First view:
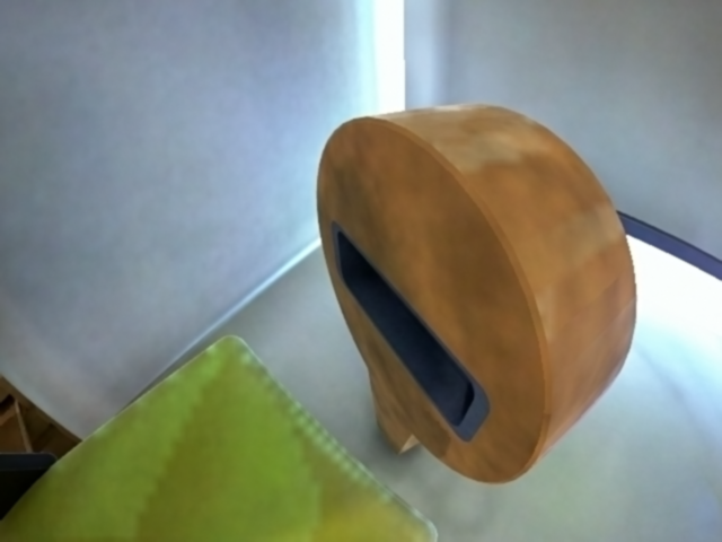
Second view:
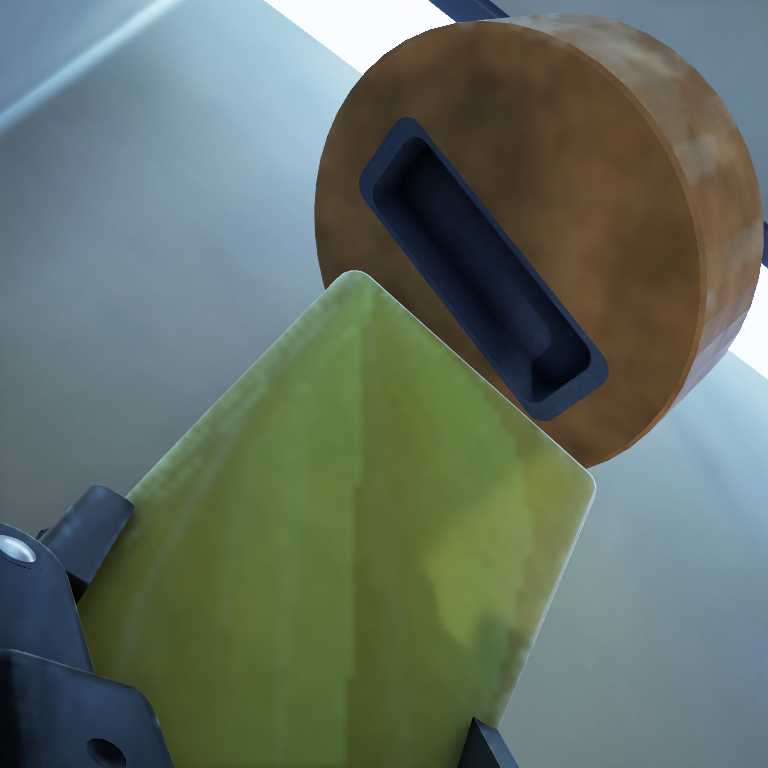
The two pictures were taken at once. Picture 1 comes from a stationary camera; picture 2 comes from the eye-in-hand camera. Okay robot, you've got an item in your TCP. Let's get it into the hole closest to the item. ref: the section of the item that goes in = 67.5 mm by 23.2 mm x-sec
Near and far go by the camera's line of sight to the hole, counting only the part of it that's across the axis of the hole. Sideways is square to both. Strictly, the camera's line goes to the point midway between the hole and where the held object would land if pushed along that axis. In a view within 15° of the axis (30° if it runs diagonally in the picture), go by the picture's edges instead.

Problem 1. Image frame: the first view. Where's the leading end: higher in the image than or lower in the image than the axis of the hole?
lower

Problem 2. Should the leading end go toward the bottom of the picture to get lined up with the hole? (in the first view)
no

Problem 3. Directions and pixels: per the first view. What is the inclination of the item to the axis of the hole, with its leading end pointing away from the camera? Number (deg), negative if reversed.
6

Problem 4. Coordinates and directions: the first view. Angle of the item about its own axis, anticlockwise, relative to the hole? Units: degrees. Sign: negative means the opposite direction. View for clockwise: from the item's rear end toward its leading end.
-1

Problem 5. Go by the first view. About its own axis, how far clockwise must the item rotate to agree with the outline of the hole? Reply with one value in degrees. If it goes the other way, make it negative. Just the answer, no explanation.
-1

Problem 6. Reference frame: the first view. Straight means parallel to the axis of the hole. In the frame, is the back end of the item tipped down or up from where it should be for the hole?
down

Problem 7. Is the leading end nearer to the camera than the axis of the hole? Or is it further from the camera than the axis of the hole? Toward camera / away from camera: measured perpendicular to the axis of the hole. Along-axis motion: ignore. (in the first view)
nearer

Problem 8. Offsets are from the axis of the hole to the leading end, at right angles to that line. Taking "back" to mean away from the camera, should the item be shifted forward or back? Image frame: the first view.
back
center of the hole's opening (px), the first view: [391, 319]
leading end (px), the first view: [325, 434]
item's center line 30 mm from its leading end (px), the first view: [225, 514]
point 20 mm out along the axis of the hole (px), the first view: [326, 348]
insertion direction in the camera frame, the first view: [0.88, -0.34, 0.32]
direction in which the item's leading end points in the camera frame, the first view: [0.70, -0.52, 0.48]
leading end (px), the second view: [455, 393]
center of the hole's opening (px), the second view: [474, 272]
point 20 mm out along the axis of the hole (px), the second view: [423, 296]
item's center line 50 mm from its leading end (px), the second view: [333, 577]
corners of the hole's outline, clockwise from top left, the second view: [414, 128], [598, 360], [531, 409], [367, 195]
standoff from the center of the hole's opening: 30.4 mm
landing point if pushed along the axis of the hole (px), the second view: [531, 344]
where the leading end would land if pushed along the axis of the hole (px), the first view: [436, 376]
